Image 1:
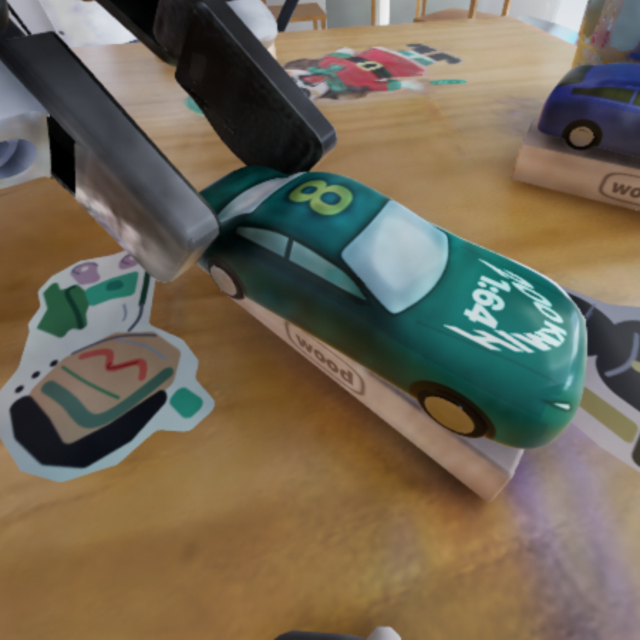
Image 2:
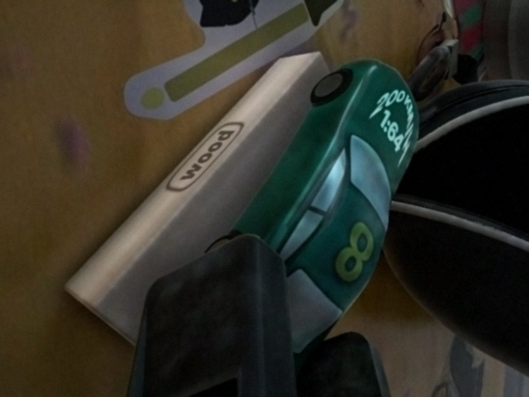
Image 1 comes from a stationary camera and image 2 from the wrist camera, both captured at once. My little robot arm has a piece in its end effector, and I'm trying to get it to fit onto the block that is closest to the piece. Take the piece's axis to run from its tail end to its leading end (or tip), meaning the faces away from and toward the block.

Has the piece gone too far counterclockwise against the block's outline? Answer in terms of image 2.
Yes
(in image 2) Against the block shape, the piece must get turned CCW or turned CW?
CW
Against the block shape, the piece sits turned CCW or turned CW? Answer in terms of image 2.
CCW
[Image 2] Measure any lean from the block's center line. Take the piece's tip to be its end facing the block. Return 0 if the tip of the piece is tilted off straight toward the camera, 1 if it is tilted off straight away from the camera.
1
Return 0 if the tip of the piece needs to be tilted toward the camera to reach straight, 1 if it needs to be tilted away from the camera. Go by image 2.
0
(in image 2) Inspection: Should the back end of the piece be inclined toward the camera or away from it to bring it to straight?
The back end should be inclined 1.9° away from the camera.
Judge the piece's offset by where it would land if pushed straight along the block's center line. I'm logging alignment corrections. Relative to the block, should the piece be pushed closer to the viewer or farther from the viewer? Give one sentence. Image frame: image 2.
It should be pushed closer to the viewer.
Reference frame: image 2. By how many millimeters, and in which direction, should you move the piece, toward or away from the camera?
5.5 mm toward the camera
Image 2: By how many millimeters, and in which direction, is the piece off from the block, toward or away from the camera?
5.5 mm away from the camera
